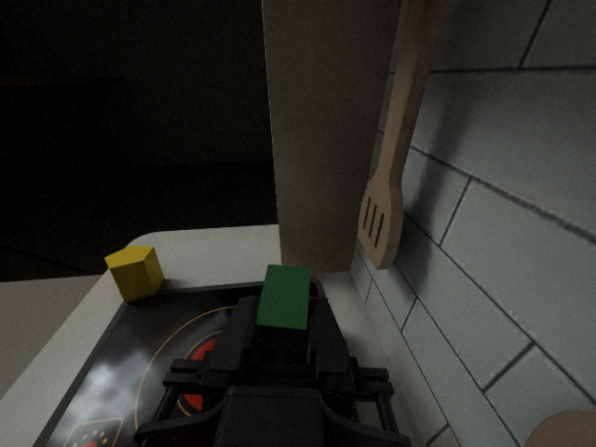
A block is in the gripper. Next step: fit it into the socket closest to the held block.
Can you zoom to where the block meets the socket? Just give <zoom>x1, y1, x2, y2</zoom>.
<zoom>220, 250, 360, 390</zoom>
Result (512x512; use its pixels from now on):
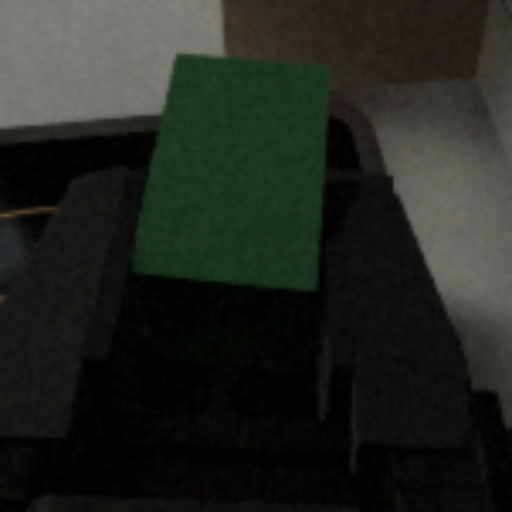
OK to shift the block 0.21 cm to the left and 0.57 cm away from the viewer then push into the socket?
Not yet. That move goes the wrong way. Tilt the block's tail end 13° away from the viewer, pivoting on its leading end. Twist it 3° clockwise, as seen from its tail end. Move the block 0.21 cm to the left and 0.57 cm toward the viewer. Then slide it straight in.
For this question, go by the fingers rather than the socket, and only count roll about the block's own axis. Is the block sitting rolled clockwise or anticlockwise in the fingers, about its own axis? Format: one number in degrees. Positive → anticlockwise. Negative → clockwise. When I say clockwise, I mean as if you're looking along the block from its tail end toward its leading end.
-4
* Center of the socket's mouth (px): (235, 302)
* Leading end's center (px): (244, 258)
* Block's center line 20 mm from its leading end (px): (242, 211)
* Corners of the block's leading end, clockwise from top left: (191, 160), (321, 172), (308, 374), (155, 358)
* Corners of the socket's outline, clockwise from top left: (182, 201), (328, 219), (303, 432), (122, 404)
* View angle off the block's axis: 22°
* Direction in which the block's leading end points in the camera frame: [-0.01, 0.70, 0.71]
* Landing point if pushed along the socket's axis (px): (245, 273)
